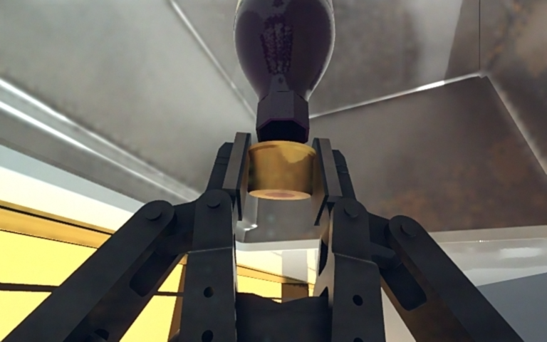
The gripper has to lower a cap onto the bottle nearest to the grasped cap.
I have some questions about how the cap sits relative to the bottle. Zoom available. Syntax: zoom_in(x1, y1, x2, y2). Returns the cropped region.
zoom_in(210, 80, 350, 220)
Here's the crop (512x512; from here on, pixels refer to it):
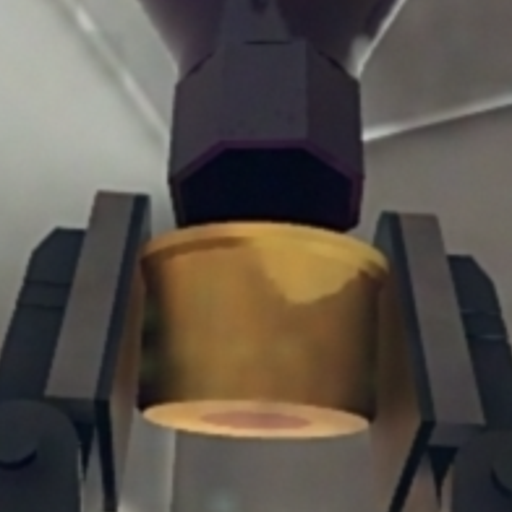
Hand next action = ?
Tilt the cap's tail end 14° to the near side, pivoting on its leading end. Move the cap 6 mm to the near side. Then slide it straight on.
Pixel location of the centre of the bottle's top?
[266, 203]
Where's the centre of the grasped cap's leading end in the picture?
[261, 270]
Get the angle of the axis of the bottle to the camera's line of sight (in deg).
53
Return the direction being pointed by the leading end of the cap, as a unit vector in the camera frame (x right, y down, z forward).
[0.05, -0.97, 0.25]
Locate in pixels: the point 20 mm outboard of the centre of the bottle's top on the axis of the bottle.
[264, 340]
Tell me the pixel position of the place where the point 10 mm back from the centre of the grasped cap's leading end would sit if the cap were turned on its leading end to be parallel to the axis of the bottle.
[260, 337]
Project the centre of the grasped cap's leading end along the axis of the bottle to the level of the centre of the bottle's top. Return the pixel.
[262, 230]
